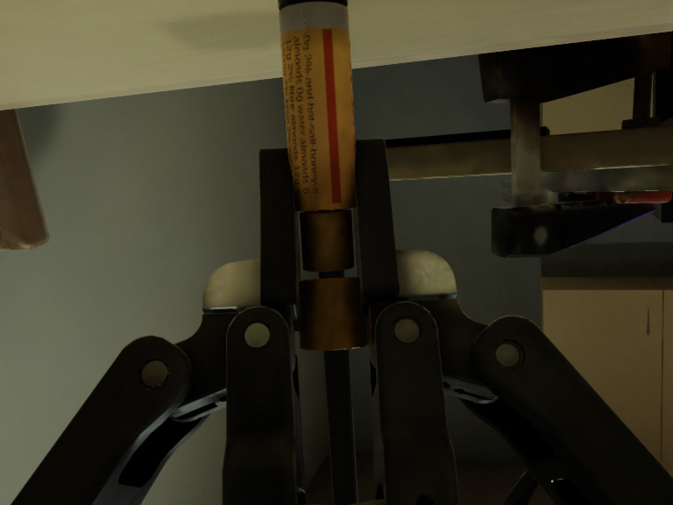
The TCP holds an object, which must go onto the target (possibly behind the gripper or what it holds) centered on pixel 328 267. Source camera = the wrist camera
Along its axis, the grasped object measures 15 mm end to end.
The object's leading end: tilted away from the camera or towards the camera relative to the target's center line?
Away

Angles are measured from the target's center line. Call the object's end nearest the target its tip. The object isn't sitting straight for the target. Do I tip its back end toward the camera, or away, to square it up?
Away

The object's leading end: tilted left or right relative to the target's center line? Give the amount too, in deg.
0°

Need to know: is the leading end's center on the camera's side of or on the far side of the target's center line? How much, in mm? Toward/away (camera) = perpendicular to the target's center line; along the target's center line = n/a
Camera's side, 0.2 mm

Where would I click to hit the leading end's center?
(330, 278)

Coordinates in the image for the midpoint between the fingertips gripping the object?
(323, 167)

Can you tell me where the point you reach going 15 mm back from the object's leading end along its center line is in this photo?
(333, 345)

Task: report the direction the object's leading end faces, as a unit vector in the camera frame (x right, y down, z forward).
[-0.06, -1.00, 0.06]

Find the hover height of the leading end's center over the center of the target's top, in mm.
2.5 mm

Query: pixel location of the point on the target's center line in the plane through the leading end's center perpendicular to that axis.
(329, 278)

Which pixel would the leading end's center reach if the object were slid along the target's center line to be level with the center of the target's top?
(329, 267)
